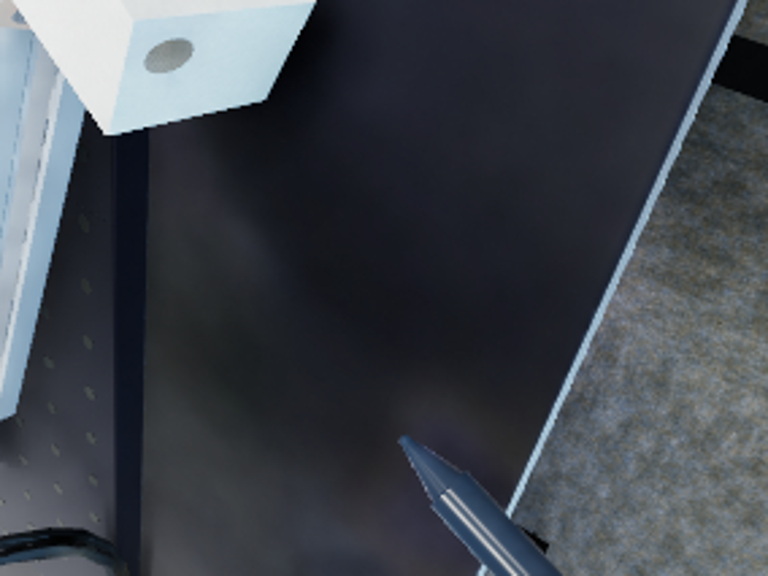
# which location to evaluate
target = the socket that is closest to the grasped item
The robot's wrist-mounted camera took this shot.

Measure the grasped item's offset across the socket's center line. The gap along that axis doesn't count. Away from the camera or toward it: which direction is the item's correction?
Away from the camera.
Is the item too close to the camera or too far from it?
Too close
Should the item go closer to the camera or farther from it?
Farther
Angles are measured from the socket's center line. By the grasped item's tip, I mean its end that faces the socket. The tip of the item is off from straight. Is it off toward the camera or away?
away
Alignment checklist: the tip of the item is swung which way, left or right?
left
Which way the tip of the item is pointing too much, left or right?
It points too much to the left.
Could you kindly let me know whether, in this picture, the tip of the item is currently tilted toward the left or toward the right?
The tip is tilted toward the left.
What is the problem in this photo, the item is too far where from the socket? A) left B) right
A
